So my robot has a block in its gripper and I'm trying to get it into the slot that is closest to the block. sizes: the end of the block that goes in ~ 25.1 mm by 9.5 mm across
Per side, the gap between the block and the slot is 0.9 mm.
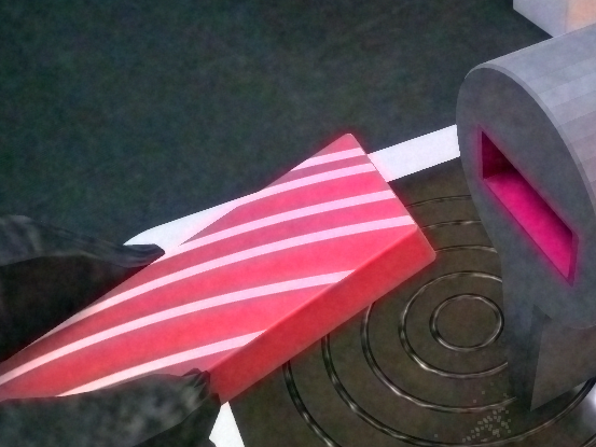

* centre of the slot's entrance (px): [523, 203]
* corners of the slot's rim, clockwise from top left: [481, 129], [573, 233], [567, 280], [482, 179]
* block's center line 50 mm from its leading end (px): [130, 370]
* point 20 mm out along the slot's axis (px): [415, 251]
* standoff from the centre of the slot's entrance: 17.5 mm
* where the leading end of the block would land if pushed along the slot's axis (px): [487, 154]

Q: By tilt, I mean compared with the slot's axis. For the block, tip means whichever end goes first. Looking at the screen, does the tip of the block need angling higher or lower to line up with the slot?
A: Lower

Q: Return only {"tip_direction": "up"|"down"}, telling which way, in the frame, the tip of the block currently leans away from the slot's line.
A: {"tip_direction": "up"}

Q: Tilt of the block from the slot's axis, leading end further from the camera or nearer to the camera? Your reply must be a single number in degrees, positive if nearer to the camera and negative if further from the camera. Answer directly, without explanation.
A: 12

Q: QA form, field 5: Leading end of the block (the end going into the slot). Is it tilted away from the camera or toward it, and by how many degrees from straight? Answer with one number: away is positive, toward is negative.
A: -12°

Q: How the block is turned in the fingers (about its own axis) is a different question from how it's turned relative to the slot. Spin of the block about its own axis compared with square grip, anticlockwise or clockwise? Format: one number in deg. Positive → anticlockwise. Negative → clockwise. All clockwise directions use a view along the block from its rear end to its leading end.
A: -3

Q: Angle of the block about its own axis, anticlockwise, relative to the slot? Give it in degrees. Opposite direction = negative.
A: -1

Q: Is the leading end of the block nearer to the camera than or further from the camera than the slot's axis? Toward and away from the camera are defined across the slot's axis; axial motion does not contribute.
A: further

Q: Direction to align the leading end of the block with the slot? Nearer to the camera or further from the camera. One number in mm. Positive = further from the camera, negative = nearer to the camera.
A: -6.6
